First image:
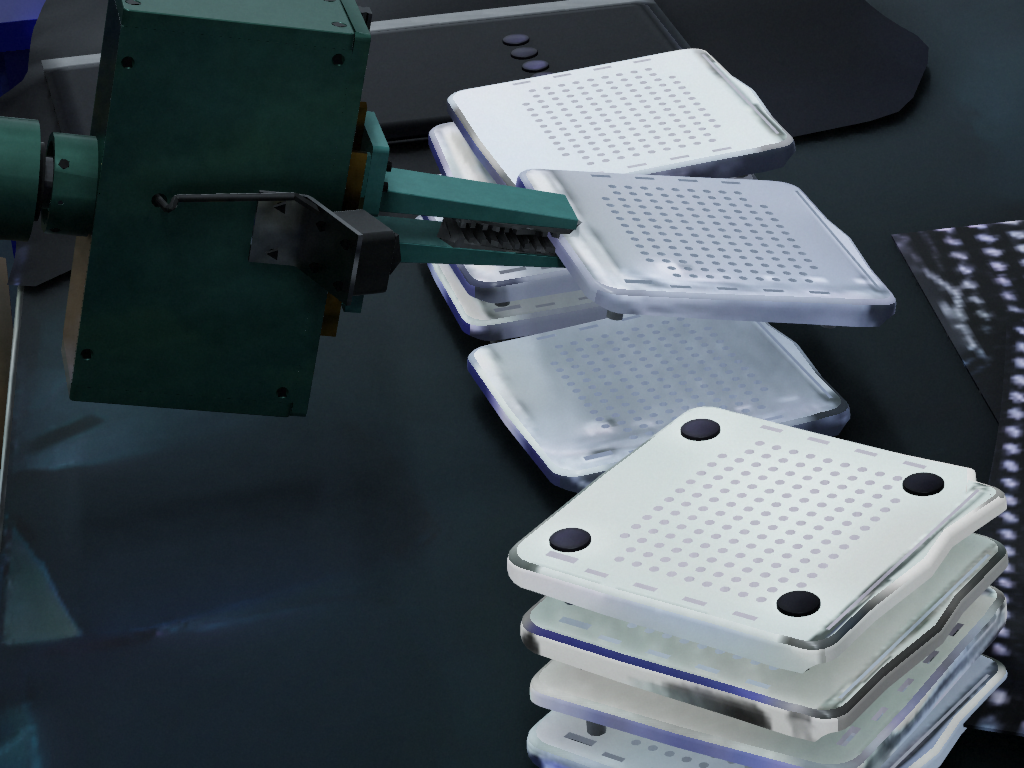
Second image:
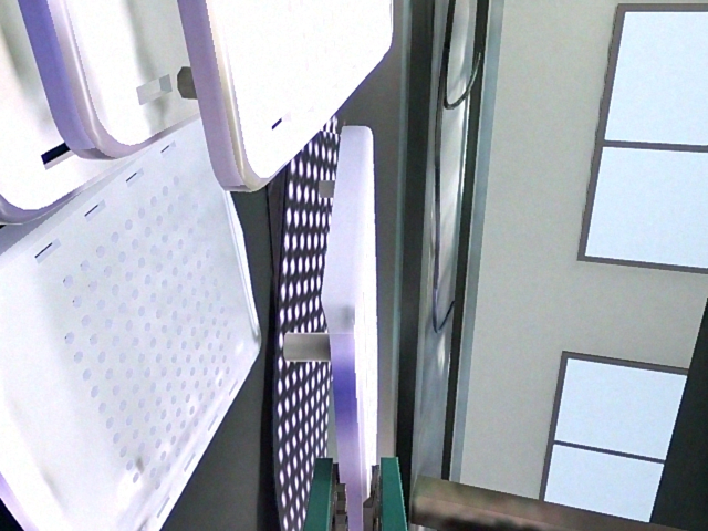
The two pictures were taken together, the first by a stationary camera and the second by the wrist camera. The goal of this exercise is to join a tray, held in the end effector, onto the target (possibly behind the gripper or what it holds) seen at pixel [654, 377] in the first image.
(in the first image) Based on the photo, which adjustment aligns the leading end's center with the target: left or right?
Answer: left

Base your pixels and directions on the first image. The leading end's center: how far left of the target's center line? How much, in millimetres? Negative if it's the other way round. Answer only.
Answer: -15.7

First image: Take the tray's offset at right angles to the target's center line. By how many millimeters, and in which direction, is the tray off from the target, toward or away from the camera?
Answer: 5.9 mm toward the camera

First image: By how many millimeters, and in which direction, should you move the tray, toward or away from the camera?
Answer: 5.9 mm away from the camera

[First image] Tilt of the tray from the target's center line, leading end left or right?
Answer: left

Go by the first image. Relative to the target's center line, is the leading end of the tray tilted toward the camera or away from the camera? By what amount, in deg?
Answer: toward, 3°

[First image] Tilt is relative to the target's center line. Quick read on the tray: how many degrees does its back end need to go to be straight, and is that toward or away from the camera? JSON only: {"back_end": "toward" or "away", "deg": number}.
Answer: {"back_end": "toward", "deg": 3}

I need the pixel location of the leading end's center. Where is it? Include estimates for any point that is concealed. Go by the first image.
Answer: (689, 276)

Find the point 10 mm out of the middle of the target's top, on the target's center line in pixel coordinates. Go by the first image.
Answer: (652, 354)

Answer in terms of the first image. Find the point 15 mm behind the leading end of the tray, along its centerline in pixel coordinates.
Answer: (696, 239)

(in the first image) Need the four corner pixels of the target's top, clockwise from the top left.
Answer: (458, 349), (740, 285), (860, 406), (558, 479)

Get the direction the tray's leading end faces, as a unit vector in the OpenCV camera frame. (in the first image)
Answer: [-0.16, 0.90, 0.41]

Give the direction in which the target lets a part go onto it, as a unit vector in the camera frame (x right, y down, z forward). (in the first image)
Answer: [0.08, 0.88, 0.46]

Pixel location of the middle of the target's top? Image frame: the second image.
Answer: (164, 340)

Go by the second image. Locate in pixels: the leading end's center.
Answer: (316, 358)

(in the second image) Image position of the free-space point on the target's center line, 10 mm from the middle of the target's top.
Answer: (192, 345)

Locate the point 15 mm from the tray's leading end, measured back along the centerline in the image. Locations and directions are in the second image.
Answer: (362, 358)

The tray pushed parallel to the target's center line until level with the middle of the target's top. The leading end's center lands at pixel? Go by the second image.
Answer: (192, 338)

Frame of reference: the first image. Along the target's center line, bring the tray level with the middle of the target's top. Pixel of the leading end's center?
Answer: (695, 381)

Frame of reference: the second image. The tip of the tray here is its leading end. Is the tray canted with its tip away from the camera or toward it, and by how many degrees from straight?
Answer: Tip toward the camera, 10°

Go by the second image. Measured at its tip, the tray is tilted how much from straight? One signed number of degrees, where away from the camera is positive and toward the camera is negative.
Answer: -10°

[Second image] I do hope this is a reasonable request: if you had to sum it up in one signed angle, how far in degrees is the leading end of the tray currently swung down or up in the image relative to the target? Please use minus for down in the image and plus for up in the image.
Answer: -9°

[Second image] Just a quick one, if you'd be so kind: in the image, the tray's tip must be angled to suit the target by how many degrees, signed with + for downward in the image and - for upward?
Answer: -9°

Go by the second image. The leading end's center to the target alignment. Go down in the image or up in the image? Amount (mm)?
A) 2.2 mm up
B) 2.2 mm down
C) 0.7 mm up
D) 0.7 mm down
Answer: B
